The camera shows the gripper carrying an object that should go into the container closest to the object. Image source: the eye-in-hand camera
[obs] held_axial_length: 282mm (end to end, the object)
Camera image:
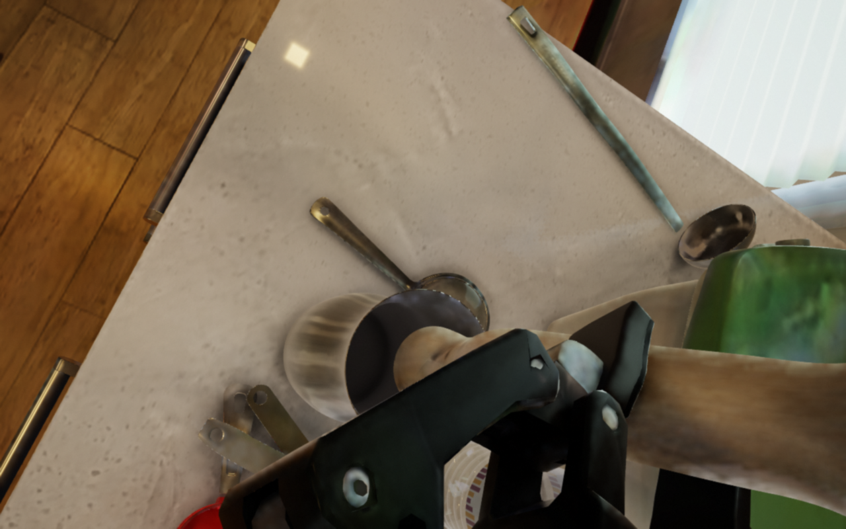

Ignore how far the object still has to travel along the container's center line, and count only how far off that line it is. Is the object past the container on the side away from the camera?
Yes

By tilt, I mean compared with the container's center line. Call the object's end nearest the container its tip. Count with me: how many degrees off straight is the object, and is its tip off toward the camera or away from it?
6 degrees, away from the camera.

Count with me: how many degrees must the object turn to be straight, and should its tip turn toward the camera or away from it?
6 degrees, toward the camera.
